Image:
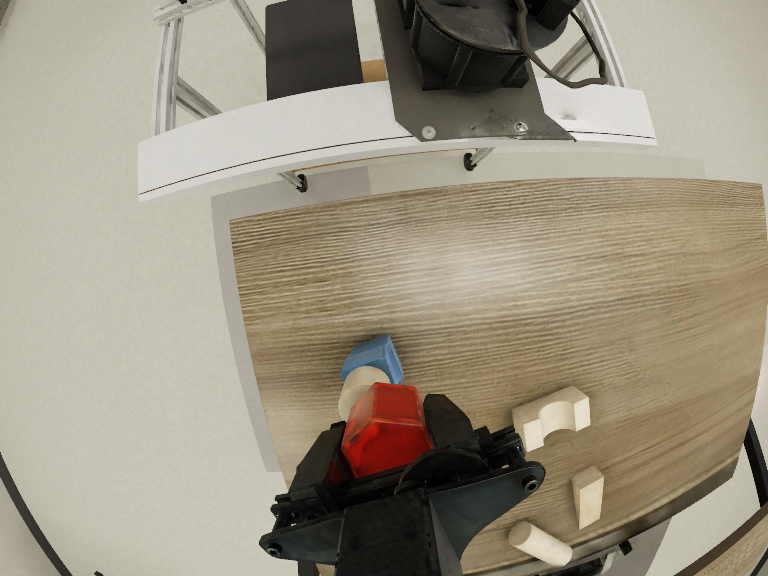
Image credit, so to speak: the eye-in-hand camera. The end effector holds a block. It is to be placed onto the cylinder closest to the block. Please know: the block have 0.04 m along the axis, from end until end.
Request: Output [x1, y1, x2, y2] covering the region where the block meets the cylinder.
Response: [340, 340, 520, 520]
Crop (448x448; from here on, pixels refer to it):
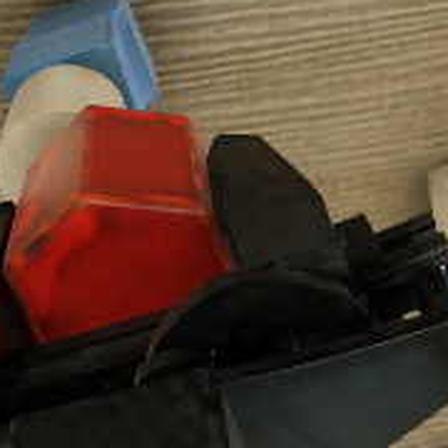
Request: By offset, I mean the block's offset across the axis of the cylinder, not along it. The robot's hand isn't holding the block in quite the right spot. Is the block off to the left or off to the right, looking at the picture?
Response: It's off to the right.
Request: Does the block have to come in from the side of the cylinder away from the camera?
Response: Yes
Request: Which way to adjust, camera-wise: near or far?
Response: Near.
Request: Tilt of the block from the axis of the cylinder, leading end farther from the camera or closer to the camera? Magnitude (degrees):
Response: 0°
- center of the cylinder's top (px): (61,171)
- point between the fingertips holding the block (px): (127,224)
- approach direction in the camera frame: [0.00, -0.10, 1.00]
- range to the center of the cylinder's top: 18.4 cm
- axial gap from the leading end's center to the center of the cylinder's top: 0.001 m
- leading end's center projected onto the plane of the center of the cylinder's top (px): (122,182)
